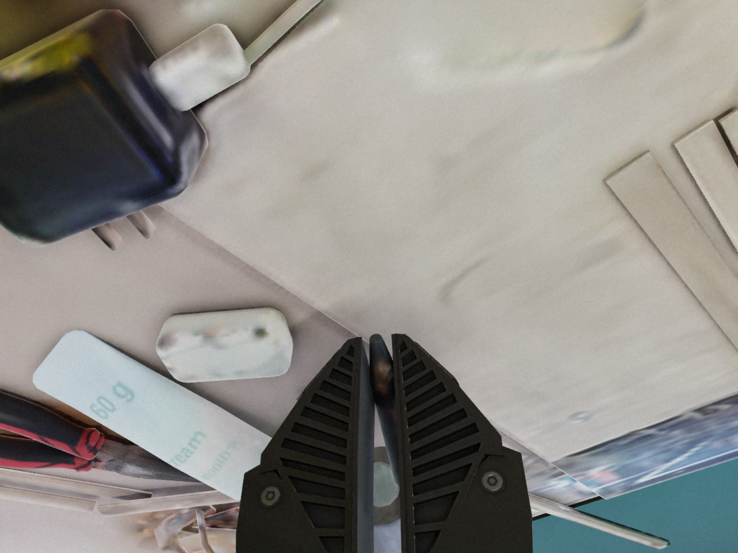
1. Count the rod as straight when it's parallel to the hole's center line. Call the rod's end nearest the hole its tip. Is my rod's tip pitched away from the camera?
No.
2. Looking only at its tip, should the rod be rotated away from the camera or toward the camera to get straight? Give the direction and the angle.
Away from the camera, 5°
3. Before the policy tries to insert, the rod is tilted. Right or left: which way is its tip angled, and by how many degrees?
Left, 2 degrees
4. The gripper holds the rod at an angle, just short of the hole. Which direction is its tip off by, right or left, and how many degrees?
Left, 2 degrees
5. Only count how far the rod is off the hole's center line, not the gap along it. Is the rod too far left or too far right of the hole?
right
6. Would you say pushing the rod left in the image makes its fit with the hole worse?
No
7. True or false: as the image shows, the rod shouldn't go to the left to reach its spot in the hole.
False
